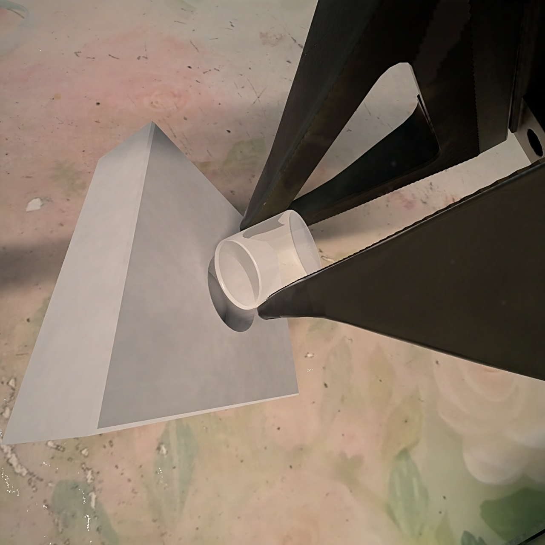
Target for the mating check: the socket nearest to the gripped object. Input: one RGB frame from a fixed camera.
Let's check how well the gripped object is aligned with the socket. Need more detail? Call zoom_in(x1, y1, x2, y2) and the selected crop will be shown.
zoom_in(150, 180, 340, 370)
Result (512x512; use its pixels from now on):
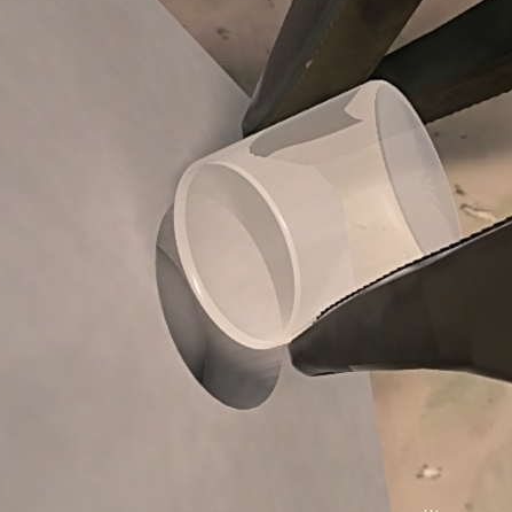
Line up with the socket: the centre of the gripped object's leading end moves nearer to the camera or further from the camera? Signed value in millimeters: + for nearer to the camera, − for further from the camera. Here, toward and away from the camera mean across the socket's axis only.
1
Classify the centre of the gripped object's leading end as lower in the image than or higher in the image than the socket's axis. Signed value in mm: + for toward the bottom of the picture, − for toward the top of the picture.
-5
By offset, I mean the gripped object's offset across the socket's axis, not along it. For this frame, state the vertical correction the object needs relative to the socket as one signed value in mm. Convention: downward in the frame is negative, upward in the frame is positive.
-5 mm
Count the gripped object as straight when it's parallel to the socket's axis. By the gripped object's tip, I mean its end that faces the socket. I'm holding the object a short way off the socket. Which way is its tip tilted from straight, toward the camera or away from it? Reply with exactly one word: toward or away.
away
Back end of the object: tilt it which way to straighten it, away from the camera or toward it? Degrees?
Away from the camera, 5°
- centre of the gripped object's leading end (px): (242, 251)
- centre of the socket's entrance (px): (228, 298)
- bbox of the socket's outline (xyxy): [155, 194, 283, 408]
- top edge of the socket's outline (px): (192, 194)
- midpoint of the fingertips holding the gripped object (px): (300, 243)
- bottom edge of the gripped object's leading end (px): (276, 345)
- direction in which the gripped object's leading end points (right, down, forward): [-0.86, 0.30, 0.42]
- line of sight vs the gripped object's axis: 58°
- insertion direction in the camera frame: [-0.89, 0.30, 0.33]
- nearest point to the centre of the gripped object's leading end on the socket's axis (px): (252, 290)
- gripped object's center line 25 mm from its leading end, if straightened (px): (426, 186)
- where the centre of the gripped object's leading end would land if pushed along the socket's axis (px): (218, 260)
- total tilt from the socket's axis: 5°
